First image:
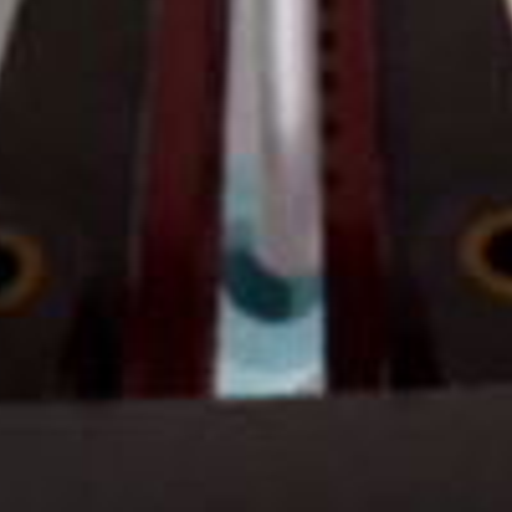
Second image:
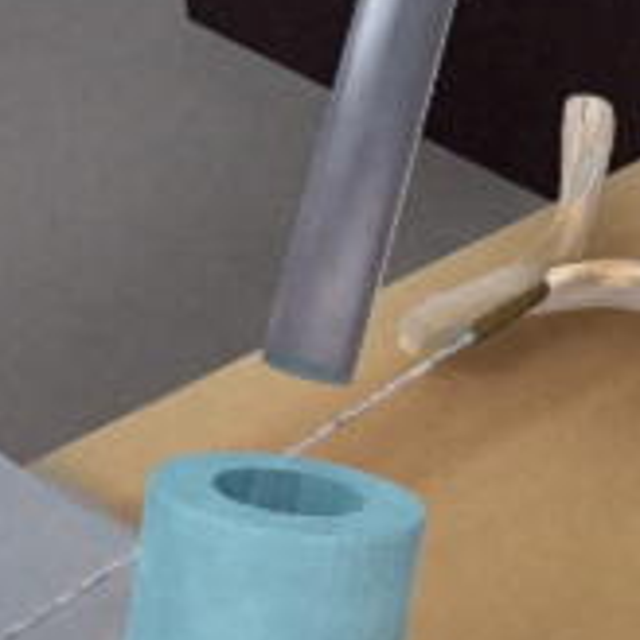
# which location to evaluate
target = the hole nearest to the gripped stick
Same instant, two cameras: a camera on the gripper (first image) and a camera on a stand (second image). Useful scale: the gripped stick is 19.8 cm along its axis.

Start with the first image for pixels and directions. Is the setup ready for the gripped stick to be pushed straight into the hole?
Not yet. Tilt the gripped stick's rear end 10.0° to the right and 21.0° toward the bottom of the picture, pivoting on its leading end. Then guide it straight in.
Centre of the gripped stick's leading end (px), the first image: [291, 244]
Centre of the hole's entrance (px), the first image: [274, 261]
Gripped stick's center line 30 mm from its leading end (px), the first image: [285, 49]
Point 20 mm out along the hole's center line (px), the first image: [308, 218]
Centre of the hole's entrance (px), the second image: [289, 491]
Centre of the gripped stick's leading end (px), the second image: [307, 371]
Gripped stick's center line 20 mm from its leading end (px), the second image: [376, 114]
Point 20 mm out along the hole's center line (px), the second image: [328, 222]
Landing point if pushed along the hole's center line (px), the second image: [289, 492]
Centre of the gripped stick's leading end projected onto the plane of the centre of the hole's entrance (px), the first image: [276, 262]
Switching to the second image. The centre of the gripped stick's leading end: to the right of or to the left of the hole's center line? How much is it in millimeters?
Right, 0.1 mm
